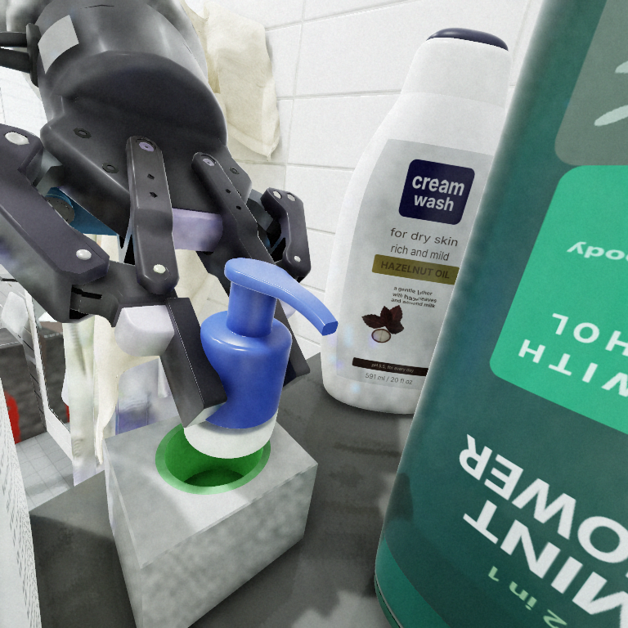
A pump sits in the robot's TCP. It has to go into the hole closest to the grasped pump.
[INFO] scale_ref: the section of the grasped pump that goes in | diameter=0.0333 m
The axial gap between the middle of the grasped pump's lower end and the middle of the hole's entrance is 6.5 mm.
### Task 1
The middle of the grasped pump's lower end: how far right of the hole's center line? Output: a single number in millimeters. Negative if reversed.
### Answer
5
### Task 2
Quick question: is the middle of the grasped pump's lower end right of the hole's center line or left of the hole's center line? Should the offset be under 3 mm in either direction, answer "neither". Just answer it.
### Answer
right
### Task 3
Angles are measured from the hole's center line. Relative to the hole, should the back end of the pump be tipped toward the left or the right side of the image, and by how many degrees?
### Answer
Toward the left side, 3.5 degrees
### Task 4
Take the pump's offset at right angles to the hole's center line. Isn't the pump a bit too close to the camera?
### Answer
No
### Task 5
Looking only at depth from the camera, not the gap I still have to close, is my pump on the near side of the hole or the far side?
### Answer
It's on the far side.
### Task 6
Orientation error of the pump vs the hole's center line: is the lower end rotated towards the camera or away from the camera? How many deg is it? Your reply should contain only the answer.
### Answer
away, 3.7 degrees
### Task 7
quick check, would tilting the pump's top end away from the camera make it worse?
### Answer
no
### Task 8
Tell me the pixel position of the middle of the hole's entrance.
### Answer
(216, 446)
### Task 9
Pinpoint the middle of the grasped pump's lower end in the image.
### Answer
(230, 423)
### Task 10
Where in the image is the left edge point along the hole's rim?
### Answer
(165, 449)
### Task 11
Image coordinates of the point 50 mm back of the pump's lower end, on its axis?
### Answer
(249, 304)
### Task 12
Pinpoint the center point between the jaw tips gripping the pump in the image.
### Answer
(253, 399)
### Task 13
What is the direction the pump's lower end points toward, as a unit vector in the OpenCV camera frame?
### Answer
[-0.23, 0.90, 0.37]
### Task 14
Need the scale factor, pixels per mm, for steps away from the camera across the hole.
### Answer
2.0
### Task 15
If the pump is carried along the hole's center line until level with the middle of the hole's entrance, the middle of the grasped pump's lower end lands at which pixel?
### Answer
(229, 437)
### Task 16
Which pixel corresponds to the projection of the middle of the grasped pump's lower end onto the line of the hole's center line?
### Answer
(217, 433)
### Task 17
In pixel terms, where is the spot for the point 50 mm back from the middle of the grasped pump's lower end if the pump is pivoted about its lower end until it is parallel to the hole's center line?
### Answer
(239, 300)
